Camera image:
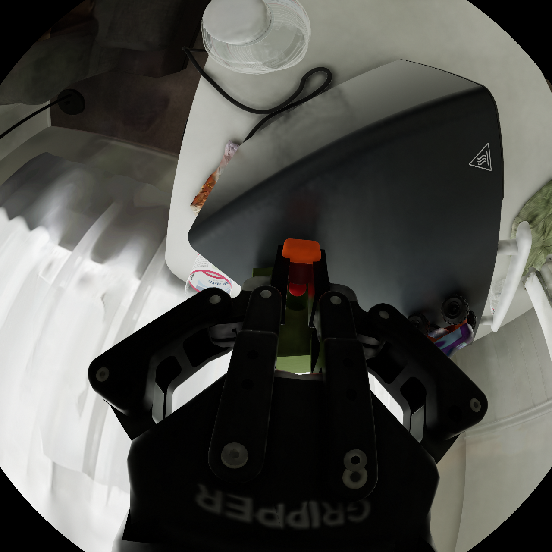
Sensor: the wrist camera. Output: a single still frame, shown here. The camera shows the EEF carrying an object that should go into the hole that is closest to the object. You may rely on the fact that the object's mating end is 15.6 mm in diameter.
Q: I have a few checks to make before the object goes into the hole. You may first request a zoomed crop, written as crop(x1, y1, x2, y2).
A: crop(220, 230, 350, 360)
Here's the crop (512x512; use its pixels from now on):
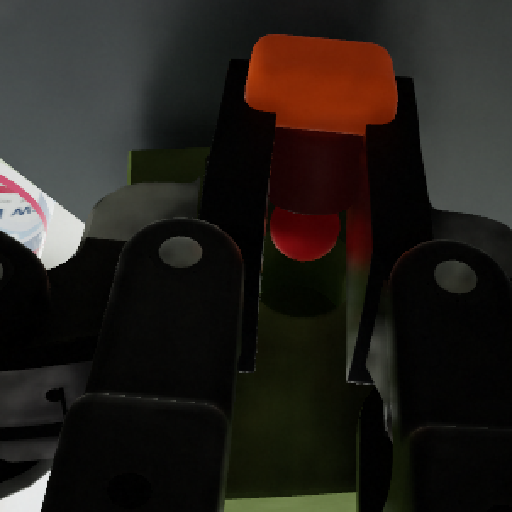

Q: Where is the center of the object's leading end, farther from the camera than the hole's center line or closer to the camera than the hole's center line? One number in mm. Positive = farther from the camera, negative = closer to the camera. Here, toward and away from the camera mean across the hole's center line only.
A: -2.9

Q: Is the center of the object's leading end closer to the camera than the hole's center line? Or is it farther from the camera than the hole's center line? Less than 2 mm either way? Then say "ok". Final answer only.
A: Closer

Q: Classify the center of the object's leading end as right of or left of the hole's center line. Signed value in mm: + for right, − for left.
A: -0.3

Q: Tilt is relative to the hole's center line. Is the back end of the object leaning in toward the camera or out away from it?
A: away

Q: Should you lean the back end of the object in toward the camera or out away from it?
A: toward
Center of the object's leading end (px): (301, 255)
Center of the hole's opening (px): (301, 269)
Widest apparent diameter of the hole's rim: 111 px
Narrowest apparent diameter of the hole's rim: 93 px
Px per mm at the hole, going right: 6.5
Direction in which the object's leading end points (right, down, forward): [-0.05, 0.86, 0.51]
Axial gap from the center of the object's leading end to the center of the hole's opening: 8.2 mm
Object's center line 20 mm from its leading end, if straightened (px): (312, 168)
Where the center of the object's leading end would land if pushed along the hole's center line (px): (297, 284)
